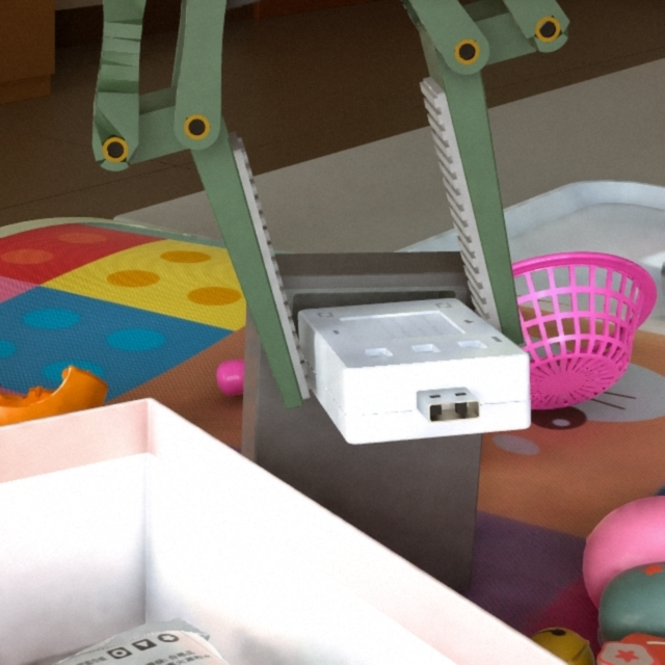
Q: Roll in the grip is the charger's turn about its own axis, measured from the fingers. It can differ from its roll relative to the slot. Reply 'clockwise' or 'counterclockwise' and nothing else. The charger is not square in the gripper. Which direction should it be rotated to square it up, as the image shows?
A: counterclockwise

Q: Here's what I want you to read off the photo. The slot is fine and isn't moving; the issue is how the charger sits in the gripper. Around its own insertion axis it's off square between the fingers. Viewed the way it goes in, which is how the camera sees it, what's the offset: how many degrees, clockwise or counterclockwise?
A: 12.6 degrees clockwise

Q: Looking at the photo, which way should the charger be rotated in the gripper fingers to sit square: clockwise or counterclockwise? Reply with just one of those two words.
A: counterclockwise

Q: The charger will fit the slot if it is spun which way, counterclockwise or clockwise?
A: clockwise

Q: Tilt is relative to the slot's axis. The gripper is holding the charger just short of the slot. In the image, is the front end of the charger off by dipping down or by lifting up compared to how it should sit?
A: down

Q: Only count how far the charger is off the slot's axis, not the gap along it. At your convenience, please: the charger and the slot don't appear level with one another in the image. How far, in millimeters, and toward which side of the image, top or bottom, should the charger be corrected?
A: Toward the top, 2 mm

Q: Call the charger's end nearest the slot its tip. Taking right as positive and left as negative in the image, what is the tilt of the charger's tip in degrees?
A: 2.3°

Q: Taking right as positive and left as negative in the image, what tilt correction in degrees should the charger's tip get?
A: -2.3°

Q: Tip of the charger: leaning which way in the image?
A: Right
